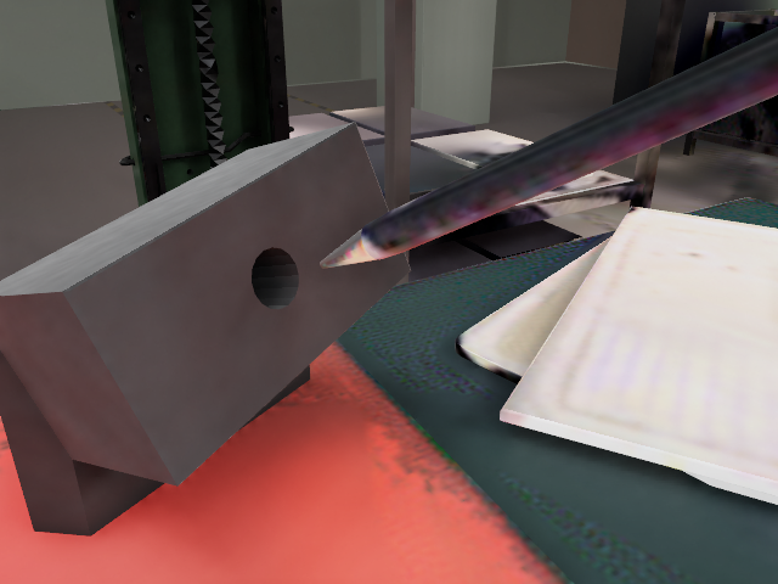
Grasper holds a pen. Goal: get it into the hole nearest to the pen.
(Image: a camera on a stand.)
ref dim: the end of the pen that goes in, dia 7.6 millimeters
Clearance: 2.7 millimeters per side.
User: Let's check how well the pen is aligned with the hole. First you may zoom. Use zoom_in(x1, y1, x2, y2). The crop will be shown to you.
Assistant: zoom_in(200, 150, 460, 410)
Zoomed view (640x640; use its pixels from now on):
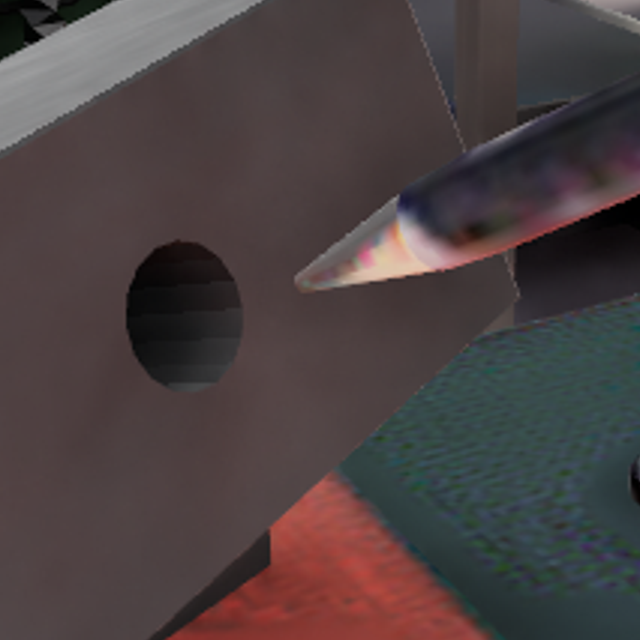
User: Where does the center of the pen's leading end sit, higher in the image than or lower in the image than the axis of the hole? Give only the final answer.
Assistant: Higher
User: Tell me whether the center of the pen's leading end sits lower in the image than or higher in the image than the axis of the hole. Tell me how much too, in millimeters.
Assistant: 2.1 mm higher
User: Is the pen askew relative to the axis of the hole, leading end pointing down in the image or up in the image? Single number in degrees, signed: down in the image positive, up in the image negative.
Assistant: +15
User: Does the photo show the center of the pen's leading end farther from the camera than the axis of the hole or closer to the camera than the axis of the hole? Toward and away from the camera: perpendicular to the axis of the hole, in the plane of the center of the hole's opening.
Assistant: Farther
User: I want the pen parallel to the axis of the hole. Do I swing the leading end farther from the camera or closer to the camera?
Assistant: Farther
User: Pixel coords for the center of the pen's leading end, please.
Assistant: (301, 283)
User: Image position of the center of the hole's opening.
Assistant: (186, 316)
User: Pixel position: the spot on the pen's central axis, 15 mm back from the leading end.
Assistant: (438, 222)
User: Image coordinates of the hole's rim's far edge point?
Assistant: (243, 312)
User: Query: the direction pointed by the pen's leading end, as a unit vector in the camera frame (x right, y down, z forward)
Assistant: [-0.76, 0.29, 0.59]
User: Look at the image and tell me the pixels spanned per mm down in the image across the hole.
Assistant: 11.8
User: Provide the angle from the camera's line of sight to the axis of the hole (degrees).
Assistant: 41
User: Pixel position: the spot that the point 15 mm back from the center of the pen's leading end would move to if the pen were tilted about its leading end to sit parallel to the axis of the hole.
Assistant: (440, 271)
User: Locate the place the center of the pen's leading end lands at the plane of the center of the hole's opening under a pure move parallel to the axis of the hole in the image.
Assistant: (212, 290)
